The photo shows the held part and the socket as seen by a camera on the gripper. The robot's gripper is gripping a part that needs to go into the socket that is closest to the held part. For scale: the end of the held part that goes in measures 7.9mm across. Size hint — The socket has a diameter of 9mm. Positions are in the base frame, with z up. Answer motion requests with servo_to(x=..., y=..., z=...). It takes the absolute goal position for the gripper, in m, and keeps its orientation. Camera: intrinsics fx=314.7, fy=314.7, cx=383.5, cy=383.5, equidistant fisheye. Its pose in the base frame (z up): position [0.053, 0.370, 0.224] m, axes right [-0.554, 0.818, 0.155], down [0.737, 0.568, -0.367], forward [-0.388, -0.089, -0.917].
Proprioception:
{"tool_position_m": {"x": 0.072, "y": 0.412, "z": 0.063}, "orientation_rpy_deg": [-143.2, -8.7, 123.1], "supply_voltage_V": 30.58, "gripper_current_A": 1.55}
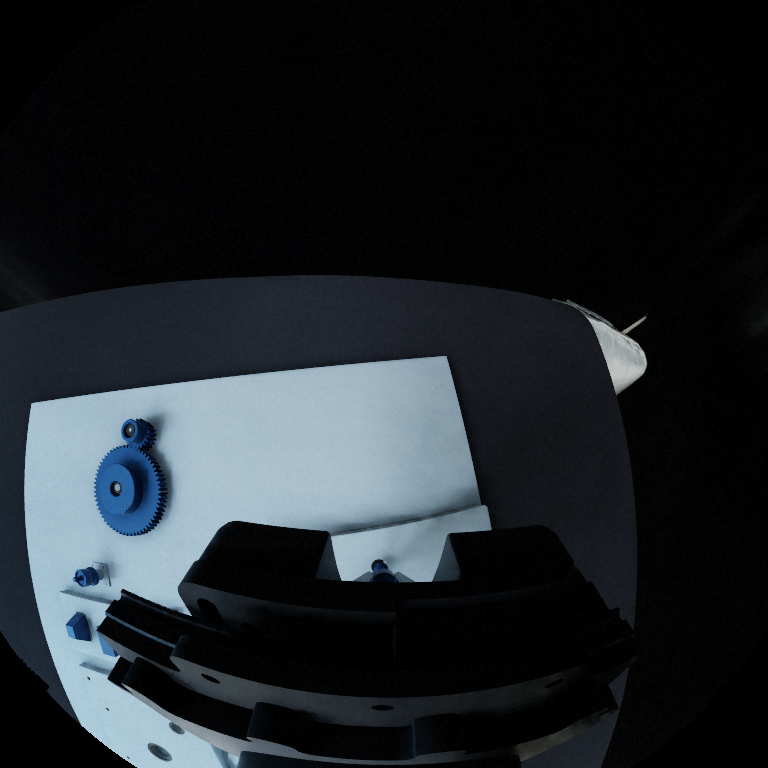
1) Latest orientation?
[-143.2, -8.7, 123.1]

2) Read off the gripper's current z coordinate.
0.063

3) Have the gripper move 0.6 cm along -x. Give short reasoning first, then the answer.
Now at {"x": 0.072, "y": 0.412, "z": 0.063}
Move by {"x": -0.006, "y": 0.000, "z": 0.000}
x: 0.072 - 0.006 = 0.066
y: 0.412 + 0.000 = 0.412
z: 0.063 + 0.000 = 0.063
So: servo_to(x=0.066, y=0.412, z=0.063)

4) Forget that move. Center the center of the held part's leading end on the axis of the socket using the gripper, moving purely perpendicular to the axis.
servo_to(x=0.072, y=0.412, z=0.063)
